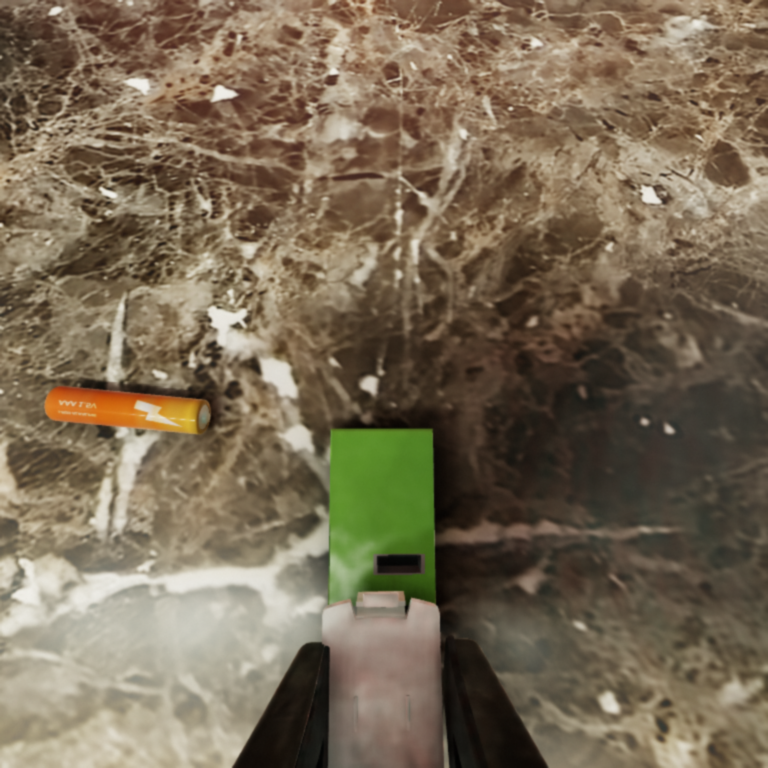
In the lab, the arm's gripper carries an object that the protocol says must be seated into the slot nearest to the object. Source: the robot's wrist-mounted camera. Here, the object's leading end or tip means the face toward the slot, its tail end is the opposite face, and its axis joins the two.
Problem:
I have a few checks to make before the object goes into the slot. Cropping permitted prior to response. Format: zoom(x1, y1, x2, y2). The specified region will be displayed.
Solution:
zoom(290, 530, 430, 670)
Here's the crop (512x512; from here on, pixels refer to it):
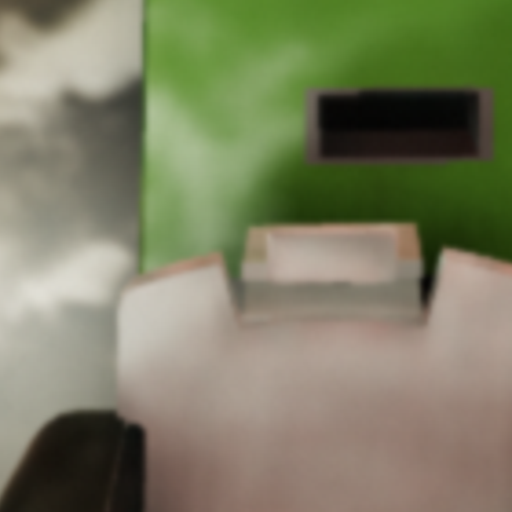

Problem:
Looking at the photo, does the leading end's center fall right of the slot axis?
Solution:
No

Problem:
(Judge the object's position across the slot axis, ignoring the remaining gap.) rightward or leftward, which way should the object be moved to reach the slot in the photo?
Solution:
rightward

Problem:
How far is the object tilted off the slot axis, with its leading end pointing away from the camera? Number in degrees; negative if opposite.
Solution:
0.8

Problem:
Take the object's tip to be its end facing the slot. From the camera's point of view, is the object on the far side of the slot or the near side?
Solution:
The far side
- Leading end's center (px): (332, 235)
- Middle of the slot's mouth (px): (399, 125)
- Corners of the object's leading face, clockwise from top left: (250, 220), (414, 217), (414, 250), (250, 253)
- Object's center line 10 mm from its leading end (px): (332, 299)
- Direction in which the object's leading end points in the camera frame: [-0.01, 0.14, 0.99]
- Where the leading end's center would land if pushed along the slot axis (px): (329, 177)
